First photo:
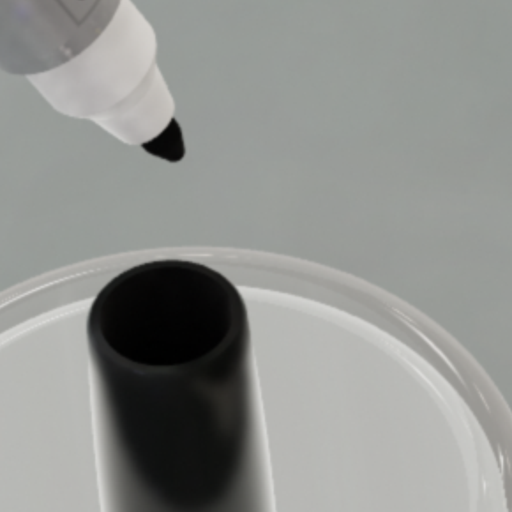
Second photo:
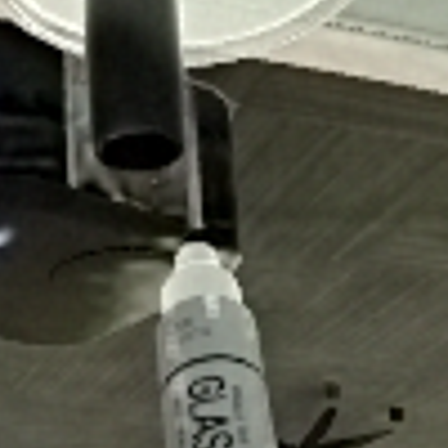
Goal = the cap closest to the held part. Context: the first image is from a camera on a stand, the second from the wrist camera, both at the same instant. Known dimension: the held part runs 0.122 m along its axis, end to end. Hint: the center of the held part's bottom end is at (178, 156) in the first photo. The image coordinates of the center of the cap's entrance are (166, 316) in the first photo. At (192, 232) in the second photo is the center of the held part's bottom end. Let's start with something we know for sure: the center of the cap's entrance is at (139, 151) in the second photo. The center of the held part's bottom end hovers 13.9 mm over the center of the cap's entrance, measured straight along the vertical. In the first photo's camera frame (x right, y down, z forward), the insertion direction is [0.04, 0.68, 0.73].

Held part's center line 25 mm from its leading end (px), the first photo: (49, 4)
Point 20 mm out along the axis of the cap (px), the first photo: (150, 178)
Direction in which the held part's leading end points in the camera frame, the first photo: [0.47, 0.57, 0.67]
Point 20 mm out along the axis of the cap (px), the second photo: (144, 259)
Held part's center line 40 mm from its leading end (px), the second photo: (215, 406)
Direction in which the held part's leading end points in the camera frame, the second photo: [0.06, -0.69, 0.72]
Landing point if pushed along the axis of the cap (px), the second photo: (187, 159)
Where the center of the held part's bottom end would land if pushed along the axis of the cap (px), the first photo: (189, 252)
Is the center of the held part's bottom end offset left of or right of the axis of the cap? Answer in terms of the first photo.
Right
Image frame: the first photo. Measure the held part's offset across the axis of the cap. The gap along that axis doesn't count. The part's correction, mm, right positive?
-3 mm
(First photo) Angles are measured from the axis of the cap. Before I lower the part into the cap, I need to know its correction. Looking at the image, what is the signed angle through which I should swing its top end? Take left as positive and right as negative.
-26°
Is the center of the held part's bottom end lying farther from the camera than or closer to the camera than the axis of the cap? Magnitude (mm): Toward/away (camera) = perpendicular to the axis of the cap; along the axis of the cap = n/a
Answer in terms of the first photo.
Farther, 8 mm
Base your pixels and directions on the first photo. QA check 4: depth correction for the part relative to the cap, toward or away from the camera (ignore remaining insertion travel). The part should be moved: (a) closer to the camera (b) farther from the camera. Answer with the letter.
a
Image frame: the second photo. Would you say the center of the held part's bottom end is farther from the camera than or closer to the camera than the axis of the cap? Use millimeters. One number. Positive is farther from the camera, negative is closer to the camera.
4
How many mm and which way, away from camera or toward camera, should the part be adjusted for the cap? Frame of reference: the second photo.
4 mm toward the camera.
